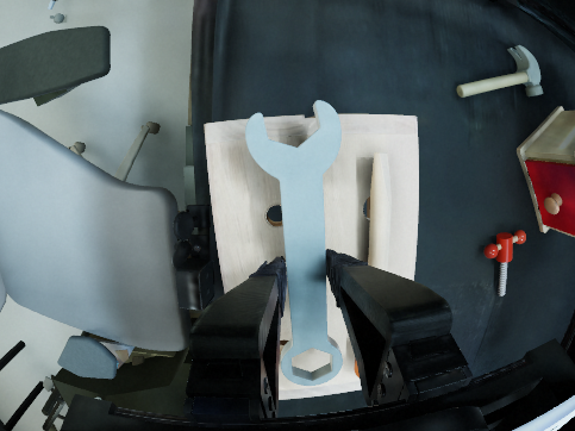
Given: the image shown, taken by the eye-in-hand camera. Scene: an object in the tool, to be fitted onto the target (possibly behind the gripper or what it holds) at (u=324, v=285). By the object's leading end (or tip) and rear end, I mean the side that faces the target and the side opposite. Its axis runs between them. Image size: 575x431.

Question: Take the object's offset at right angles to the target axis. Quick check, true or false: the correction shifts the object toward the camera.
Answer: False
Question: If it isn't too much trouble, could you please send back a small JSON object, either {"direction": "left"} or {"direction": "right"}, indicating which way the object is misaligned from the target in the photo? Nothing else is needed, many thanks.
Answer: {"direction": "left"}
